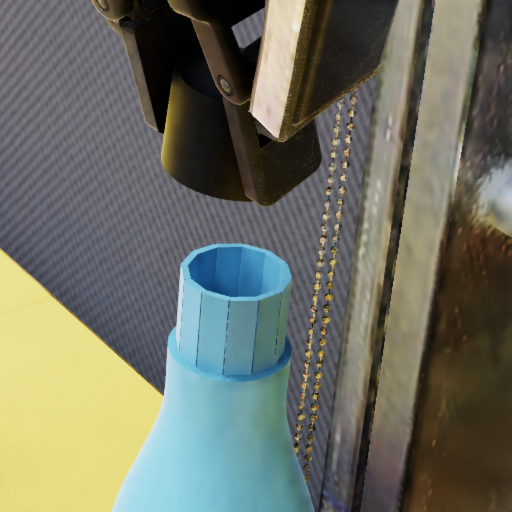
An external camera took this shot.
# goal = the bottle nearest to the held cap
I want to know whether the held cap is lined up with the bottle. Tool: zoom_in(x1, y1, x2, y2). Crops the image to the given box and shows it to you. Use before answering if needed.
zoom_in(70, 40, 380, 350)
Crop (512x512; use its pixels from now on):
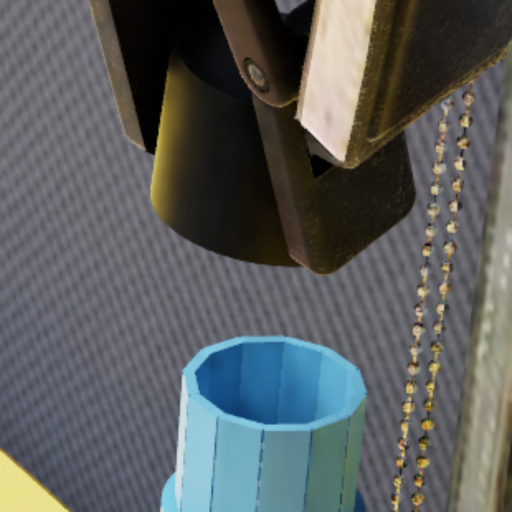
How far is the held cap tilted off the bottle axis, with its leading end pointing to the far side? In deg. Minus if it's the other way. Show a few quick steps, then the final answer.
If it were straight, the held cap would be seen about 63° from end-on
It's seen about 62° from end-on
Its top leans 63 - 62 = 1° to the near side, so its leading end points to the far side
Final answer: 1
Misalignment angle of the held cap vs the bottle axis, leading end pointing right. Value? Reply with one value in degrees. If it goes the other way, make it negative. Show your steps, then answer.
Leading end at (264,208)
10 mm back along its center line: (273,154)
If it were straight, that would be at (269,153)
The difference has a component of 4.8 px right
At about 6.23 px/mm, that's 4.8 / 6.23 = 0.8 mm
Its top leans asin(0.8 / 10) = 5° that way, so its leading end points left
Final answer: -5
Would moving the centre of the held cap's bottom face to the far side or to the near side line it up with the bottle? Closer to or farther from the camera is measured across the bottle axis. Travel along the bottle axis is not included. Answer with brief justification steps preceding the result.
Leading end at (264,208), bottle at (274,381)
Gap along the axis ≈ 38.3 mm
Pushed straight on, it lands at (248,408)
Its miss has a component of 28.7 px to the near side
Scale that way ≈ 3.05 px/mm
Offset = 28.7 / 3.05 = 9.4 mm
Final answer: Far side
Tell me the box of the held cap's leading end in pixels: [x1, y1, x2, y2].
[150, 153, 377, 267]
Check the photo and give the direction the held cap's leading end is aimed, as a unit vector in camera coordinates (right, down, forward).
[-0.16, 0.84, 0.52]
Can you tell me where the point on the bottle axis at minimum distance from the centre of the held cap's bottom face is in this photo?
(292,184)
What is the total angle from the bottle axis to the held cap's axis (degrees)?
4 deg
